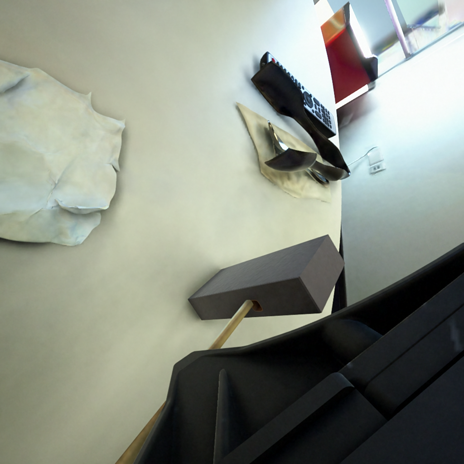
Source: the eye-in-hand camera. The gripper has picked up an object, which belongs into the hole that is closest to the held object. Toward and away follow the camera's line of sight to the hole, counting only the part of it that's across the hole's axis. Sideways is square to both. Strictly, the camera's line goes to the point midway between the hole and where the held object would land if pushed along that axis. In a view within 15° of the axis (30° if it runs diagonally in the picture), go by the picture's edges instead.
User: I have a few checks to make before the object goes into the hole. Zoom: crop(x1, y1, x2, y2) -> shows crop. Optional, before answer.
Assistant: crop(200, 270, 300, 370)
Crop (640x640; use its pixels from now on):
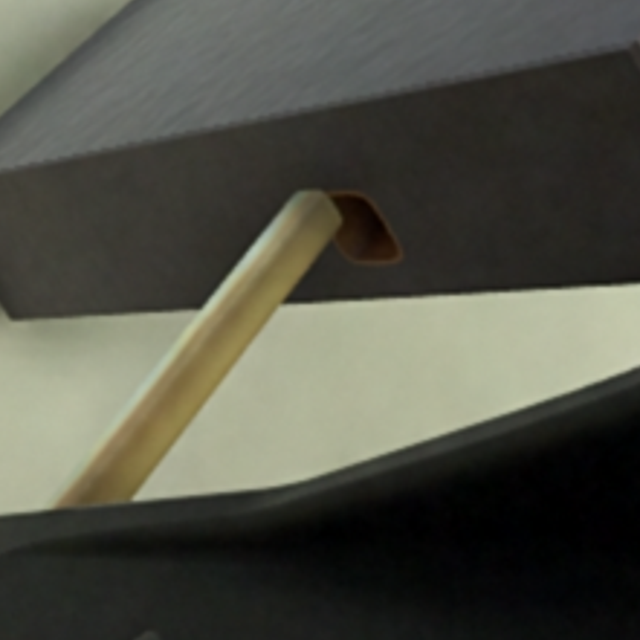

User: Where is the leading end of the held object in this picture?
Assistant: x=319, y=206

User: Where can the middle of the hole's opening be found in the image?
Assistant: x=357, y=228

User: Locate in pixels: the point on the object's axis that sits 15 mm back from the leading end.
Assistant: x=226, y=326

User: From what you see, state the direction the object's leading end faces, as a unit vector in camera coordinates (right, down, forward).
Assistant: [0.59, -0.49, 0.64]

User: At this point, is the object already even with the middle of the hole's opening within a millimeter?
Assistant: Yes

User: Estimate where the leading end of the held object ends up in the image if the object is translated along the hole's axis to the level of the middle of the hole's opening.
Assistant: x=323, y=201

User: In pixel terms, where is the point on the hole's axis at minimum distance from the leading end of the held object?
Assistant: x=353, y=233
